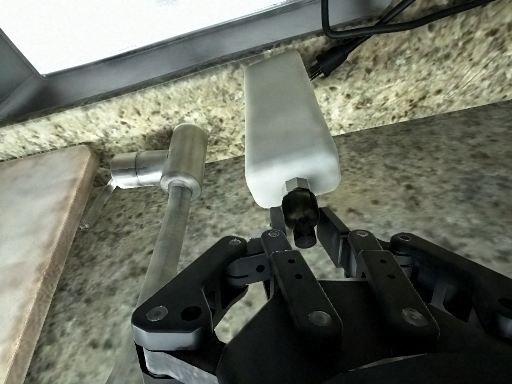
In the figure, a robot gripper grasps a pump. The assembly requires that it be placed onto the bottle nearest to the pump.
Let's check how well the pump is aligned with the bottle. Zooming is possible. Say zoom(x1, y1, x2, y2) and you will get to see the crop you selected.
zoom(240, 170, 350, 280)
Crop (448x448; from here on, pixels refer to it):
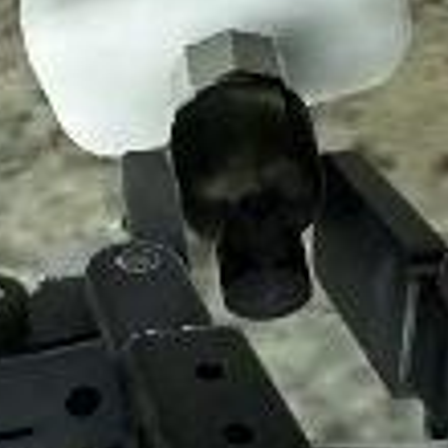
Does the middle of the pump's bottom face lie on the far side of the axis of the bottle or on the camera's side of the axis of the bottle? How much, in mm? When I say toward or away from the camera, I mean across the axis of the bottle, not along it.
far side, 3.0 mm
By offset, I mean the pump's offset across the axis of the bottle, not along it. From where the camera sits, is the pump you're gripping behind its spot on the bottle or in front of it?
Behind
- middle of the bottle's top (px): (235, 111)
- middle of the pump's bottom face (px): (240, 131)
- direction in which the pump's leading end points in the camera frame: [-0.02, -0.76, 0.65]
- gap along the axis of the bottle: 2.0 mm
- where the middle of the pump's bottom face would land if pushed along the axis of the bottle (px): (238, 122)
